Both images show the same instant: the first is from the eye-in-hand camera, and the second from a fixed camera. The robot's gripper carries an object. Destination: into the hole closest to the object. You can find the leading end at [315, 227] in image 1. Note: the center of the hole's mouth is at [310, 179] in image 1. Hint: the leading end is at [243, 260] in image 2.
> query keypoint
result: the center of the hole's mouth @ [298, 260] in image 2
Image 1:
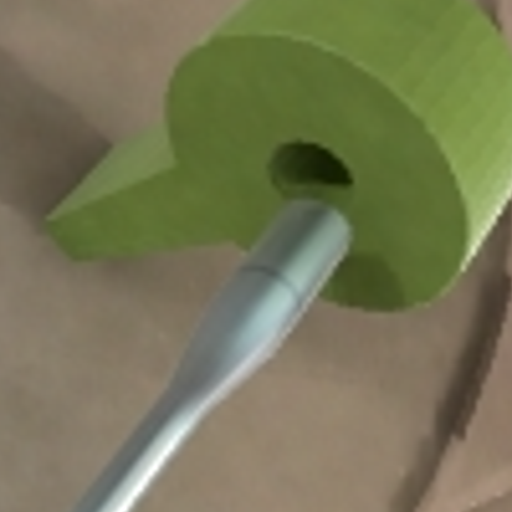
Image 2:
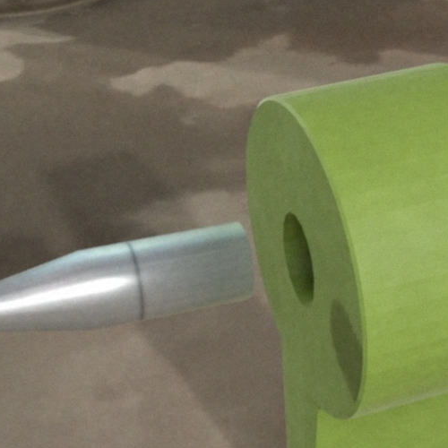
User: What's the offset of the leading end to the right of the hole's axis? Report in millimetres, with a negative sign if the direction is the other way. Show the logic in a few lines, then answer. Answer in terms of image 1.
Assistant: Leading end at [315, 227], hole at [310, 179]
Gap along the axis ≈ 12.2 mm
Pushed straight in, it lands at [345, 190]
Its miss has a component of 33.5 px to the right
Scale that way ≈ 5.57 px/mm
Offset = 33.5 / 5.57 = 6.0 mm
=> 6.0

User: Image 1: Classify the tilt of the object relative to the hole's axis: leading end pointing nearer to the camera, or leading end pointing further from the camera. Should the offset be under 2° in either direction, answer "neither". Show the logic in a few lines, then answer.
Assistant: If it were straight, the object would be seen about 49° from end-on
It's seen about 48° from end-on
Its back end leans 49 - 48 = 1° nearer to the camera, so its leading end points further from the camera
=> neither

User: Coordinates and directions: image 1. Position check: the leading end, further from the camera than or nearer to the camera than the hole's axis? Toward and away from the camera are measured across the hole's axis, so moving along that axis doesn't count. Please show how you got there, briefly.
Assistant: Image 1: leading end at [315, 227], hole at [310, 179]
Image 2: leading end at [243, 260], hole at [298, 260]
Let g be the gap along the axis, d the offset away from image 1's camera, and s the offset to the right in image 1
s ≈ 6.0 mm
In image 1 it looks 6.3 mm out along the axis: 0.74 g + 0.68 d - 0.01 s = 6.3
In image 2 it looks -2.3 mm across the axis (down is positive): 0.97 d + 0.24 s = -2.3
Solving: g = 12.1 mm, d = -3.9 mm
=> Nearer

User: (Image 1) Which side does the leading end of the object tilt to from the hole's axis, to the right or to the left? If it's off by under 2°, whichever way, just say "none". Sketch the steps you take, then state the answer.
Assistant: Leading end at [315, 227]
50 mm back along its center line: [171, 412]
If it were straight, that would be at [168, 413]
The difference has a component of 1.5 px to the right
At about 6.42 px/mm, that's 1.5 / 6.42 = 0.2 mm
Its back end leans asin(0.2 / 50) = 0° that way
=> none
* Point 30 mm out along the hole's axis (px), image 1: [232, 275]
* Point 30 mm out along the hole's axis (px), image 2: [149, 295]
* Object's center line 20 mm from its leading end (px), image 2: [139, 282]
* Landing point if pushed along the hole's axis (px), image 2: [305, 245]

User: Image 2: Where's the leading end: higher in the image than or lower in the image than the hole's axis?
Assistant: Higher

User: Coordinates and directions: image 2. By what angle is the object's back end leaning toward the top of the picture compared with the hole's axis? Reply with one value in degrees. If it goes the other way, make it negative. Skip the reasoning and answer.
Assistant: 1

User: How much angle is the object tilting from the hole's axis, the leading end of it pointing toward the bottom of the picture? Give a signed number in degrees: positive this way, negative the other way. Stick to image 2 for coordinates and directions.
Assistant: 1
